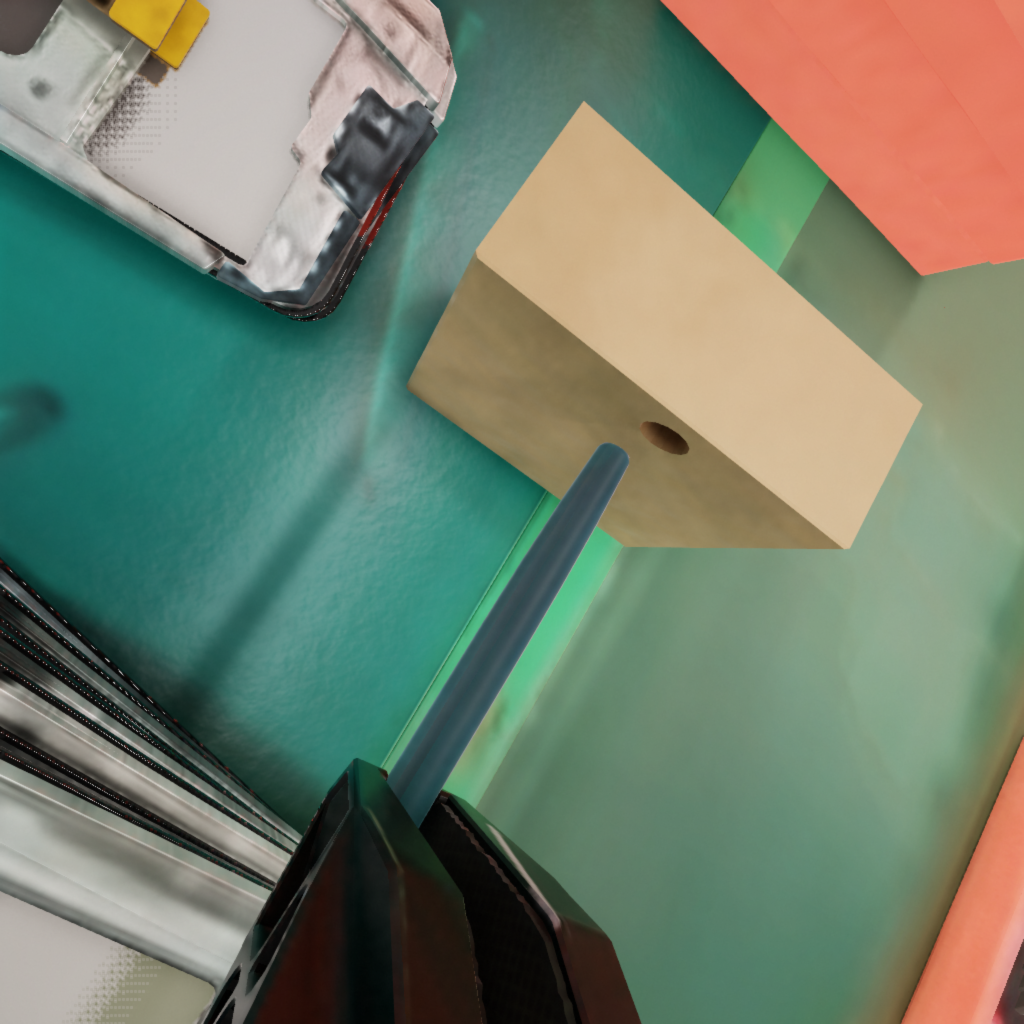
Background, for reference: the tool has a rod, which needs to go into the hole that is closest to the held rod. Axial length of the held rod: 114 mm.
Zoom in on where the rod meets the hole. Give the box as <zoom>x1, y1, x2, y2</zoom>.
<zoom>460, 300, 780, 620</zoom>
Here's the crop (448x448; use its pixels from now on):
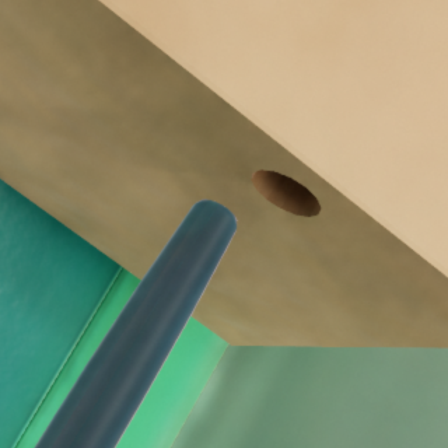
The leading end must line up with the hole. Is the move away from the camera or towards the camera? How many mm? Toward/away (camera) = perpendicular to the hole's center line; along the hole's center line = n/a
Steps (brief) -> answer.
Leading end at [220, 208], hole at [285, 193]
Gap along the axis ≈ 7.0 mm
Pushed straight in, it lands at [253, 155]
Its miss has a component of 17.5 px towards the camera
Scale that way ≈ 3.92 px/mm
Offset = 17.5 / 3.92 = 4.5 mm
Final answer: away, 4.5 mm
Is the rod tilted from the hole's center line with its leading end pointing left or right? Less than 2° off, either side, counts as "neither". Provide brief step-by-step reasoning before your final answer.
Leading end at [220, 208]
20 mm back along its center line: [122, 370]
If it were straight, that would be at [121, 370]
The difference has a component of 1.4 px right
At about 10.04 px/mm, that's 1.4 / 10.04 = 0.1 mm
Its tail end leans asin(0.1 / 20) = 0° that way
Final answer: neither
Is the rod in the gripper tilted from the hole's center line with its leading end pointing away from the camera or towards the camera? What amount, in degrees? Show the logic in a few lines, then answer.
Leading end at [220, 208]
20 mm back along its center line: [122, 370]
If it were straight, that would be at [121, 370]
The difference has a component of 0.1 px towards the camera
At about 1.59 px/mm, that's 0.1 / 1.59 = 0.1 mm
Its tail end leans asin(0.1 / 20) = 0° that way
Final answer: 0°
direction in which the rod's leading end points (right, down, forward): [0.52, -0.83, 0.20]
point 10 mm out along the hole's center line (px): [240, 268]
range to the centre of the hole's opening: 10.2 cm
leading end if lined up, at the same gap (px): [254, 245]
